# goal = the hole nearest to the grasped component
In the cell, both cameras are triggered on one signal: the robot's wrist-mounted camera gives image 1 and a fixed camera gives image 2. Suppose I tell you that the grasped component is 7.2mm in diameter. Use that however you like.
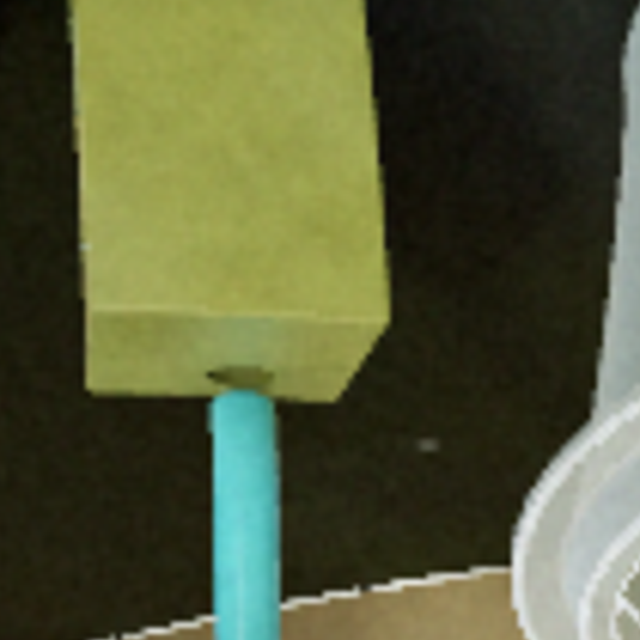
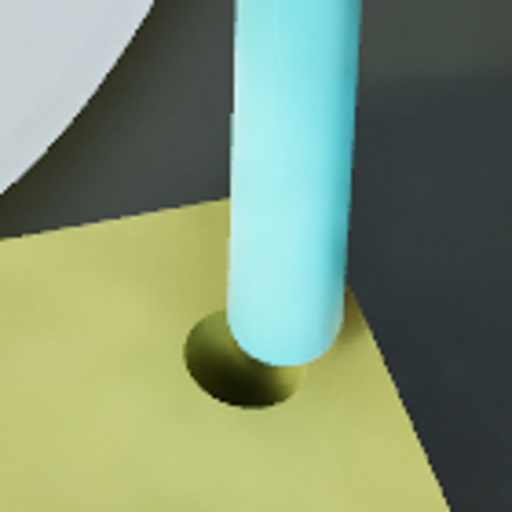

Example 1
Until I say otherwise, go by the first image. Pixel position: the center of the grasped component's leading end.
[243, 399]
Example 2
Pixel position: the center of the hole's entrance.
[240, 376]
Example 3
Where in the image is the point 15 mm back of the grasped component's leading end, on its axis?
[246, 513]
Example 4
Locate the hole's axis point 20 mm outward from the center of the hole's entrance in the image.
[245, 538]
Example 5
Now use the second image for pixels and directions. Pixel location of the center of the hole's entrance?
[245, 358]
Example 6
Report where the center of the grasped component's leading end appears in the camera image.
[284, 324]
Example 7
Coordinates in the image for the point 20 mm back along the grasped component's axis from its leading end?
[292, 140]
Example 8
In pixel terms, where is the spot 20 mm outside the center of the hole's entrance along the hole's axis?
[298, 160]
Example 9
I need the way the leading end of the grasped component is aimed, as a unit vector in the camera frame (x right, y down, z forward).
[-0.03, 0.52, 0.85]
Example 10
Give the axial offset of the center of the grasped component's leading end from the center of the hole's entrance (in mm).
2.2
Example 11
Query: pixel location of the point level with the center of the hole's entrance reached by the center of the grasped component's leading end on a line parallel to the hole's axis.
[278, 346]
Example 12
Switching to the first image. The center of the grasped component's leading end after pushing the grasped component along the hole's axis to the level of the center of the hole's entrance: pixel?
[242, 382]
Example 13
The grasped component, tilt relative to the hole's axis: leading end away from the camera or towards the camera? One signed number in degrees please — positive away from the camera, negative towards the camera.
9
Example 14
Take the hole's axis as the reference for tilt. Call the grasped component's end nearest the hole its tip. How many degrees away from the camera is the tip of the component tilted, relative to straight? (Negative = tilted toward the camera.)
9°
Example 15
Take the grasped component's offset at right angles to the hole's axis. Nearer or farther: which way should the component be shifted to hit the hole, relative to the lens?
Nearer
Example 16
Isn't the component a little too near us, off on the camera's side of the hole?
No
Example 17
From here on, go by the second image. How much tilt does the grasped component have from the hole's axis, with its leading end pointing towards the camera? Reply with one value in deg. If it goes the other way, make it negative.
-6
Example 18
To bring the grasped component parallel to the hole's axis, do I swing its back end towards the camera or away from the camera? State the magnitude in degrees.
6 deg away
